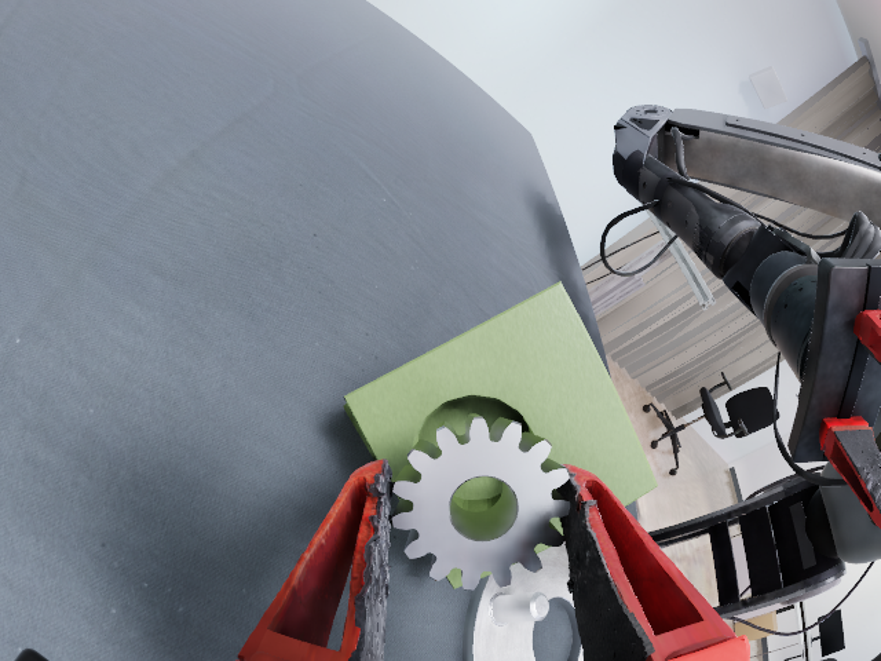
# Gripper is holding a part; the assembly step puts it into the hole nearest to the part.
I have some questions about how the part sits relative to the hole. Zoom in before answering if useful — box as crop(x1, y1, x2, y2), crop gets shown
crop(340, 350, 630, 640)
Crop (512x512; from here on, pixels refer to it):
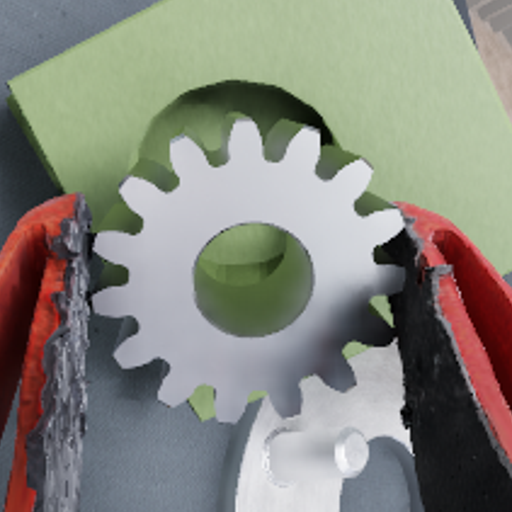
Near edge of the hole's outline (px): (236, 79)
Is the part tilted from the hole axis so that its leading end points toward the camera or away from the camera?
Away
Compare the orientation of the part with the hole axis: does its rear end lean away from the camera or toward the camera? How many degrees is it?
Toward, 7°
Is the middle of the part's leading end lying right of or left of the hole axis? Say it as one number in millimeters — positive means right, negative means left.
1
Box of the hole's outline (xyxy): [127, 79, 348, 290]
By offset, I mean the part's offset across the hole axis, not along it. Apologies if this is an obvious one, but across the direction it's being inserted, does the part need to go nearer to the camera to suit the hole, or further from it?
nearer
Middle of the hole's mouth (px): (237, 189)
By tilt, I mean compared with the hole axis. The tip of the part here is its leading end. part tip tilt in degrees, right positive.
-4
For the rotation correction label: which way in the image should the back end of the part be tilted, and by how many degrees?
Left, 4°
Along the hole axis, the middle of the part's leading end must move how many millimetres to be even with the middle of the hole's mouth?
Unclear when looking along the axis: probably 16 to 31 mm. A look from the side would help.
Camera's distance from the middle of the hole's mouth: 14.1 cm
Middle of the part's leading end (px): (240, 241)
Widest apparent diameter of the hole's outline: 221 px
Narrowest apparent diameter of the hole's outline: 210 px
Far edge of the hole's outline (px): (236, 291)
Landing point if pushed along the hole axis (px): (240, 200)
